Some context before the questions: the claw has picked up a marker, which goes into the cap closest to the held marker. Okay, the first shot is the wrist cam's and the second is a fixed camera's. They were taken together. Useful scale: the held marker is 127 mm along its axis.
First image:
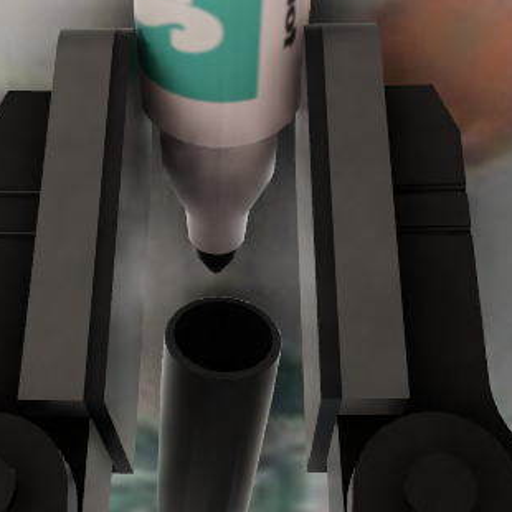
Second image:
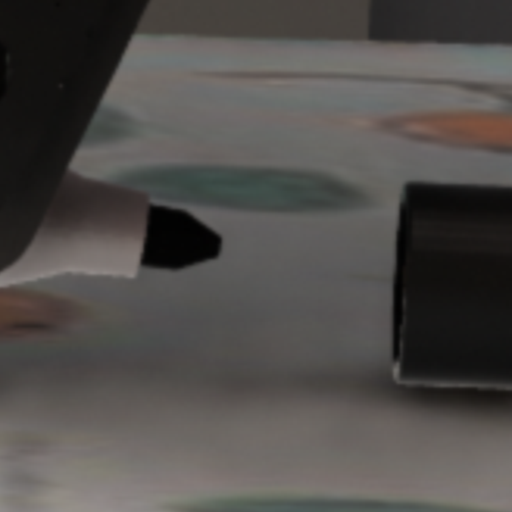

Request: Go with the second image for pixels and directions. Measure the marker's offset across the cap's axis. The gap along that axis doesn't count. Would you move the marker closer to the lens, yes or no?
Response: No

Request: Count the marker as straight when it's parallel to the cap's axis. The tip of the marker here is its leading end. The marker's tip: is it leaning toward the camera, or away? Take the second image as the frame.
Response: away

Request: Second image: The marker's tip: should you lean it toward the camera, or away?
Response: toward

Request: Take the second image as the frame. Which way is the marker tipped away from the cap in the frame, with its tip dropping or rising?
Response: dropping

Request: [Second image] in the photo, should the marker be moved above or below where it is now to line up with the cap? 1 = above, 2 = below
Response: 2

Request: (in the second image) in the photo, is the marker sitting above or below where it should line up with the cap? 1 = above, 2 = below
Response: 1

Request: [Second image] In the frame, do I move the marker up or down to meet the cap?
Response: down
